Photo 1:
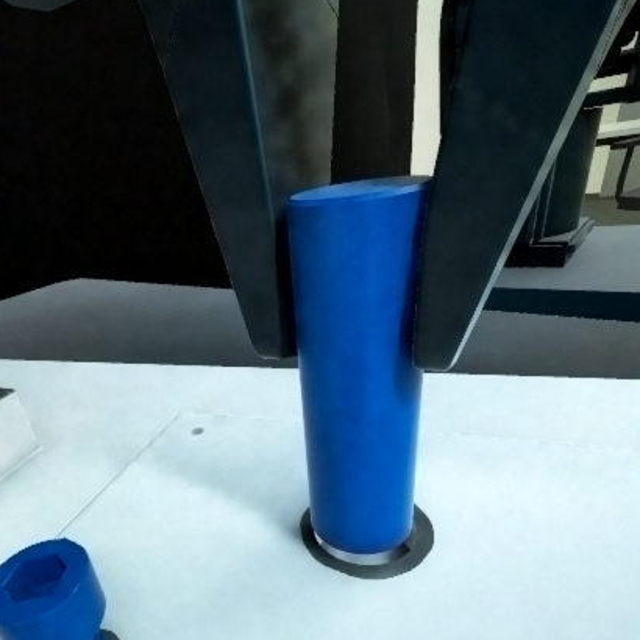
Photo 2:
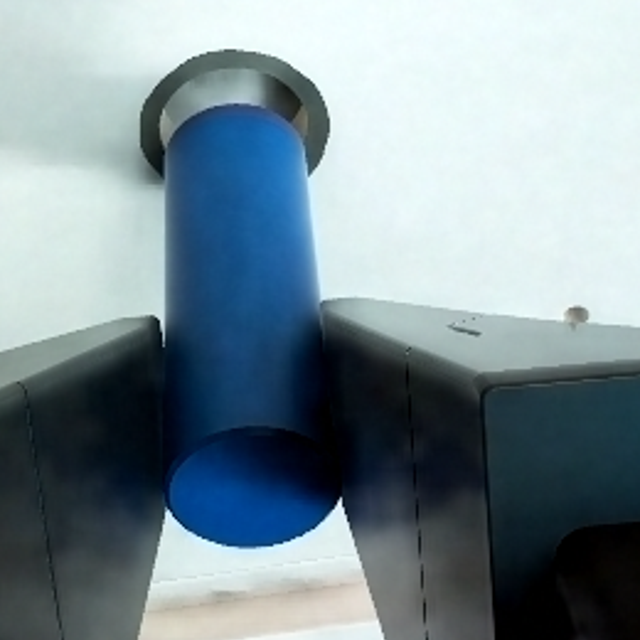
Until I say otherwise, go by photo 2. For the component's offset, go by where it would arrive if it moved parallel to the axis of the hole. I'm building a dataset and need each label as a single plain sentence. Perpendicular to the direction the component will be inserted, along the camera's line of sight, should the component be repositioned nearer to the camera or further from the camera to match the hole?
It should be repositioned nearer to the camera.
